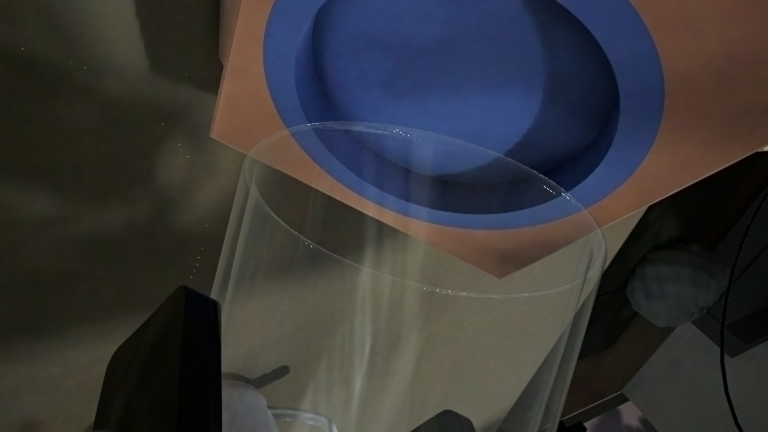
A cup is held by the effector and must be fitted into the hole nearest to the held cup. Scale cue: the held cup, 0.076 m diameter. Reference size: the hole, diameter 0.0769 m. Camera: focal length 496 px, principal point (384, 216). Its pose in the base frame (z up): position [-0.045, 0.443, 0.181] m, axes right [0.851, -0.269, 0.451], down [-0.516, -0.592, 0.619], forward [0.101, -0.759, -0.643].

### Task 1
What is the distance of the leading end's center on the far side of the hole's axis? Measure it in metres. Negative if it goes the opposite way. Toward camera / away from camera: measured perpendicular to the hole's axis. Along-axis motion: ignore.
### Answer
+0.003

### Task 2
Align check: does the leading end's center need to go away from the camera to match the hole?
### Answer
no

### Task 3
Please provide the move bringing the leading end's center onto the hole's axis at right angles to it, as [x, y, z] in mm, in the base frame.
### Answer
[0.5, 3.4, 0.5]

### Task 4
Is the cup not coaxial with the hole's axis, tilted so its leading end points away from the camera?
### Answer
no

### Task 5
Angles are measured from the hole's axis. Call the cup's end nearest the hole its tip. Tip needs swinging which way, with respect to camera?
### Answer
Away from the camera.

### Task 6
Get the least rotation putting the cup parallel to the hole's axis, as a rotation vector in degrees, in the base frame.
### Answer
[-6, 2, -6]
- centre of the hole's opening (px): (444, 119)
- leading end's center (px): (414, 230)
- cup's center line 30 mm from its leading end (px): (377, 370)
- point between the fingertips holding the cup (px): (314, 366)
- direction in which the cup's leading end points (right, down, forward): [0.26, -0.88, 0.40]
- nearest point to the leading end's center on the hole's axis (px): (414, 221)
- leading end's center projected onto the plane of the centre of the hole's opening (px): (444, 129)
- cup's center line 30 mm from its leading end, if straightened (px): (376, 364)
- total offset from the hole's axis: 0.003 m
